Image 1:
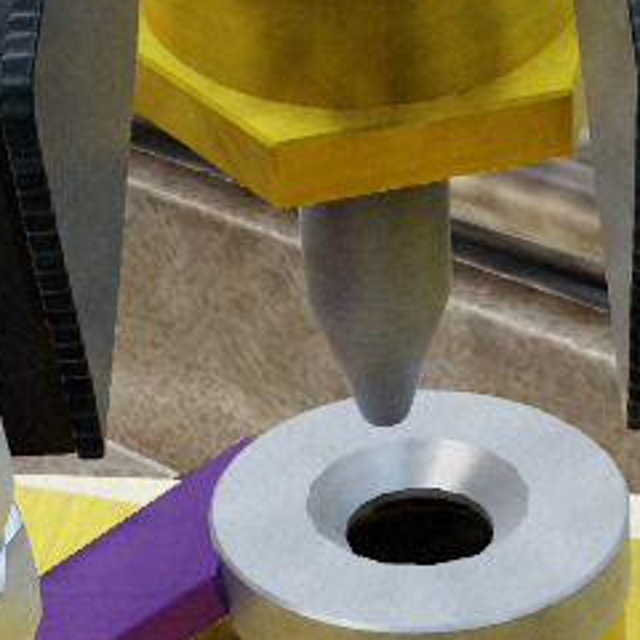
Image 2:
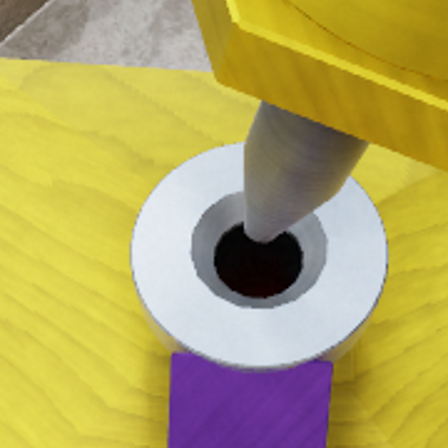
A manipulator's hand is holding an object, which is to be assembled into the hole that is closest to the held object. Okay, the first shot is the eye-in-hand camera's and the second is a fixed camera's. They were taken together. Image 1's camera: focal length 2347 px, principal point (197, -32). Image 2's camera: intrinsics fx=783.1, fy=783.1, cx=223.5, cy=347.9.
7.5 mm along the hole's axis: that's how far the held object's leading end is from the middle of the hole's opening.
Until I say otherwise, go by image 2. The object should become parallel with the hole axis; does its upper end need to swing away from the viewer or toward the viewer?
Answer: Toward
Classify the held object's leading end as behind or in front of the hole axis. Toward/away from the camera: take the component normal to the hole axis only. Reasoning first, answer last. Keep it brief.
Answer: Image 2: lower end at (260, 227), hole at (258, 246)
Image 1: lower end at (384, 408), hole at (417, 499)
Let g be the gap along the axis, d the offset away from image 2's camera, and s the offset to the right in image 2
s ≈ 0.0 mm
In image 2 it looks 2.0 mm out along the axis: 0.49 g + 0.87 d = 2.0
In image 1 it looks 6.3 mm out along the axis: 0.83 g - 0.06 d - 0.55 s = 6.3
Solving: g = 7.5 mm, d = -1.9 mm
Answer: In front
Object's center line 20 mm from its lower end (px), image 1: (373, 192)
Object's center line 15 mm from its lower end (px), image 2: (306, 139)
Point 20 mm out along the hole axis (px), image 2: (264, 138)
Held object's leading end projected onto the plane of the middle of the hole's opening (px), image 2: (258, 261)
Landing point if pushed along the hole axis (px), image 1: (390, 498)
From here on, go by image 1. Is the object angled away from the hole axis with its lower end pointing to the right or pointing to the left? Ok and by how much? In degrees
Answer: 0°
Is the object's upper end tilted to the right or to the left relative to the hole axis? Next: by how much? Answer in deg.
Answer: 0°
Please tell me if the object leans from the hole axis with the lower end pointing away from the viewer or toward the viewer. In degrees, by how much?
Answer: 14° away
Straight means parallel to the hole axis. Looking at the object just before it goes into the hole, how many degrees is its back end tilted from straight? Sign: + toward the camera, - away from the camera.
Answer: +14°
